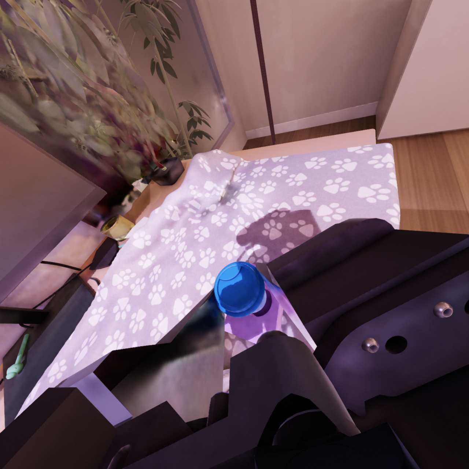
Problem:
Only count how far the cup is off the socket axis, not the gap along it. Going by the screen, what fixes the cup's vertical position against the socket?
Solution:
Bring it higher

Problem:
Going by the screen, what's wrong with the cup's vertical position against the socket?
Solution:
It's low

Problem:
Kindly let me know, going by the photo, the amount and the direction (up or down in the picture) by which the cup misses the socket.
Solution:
Down, 1.7 mm

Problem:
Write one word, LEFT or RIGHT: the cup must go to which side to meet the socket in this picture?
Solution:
LEFT
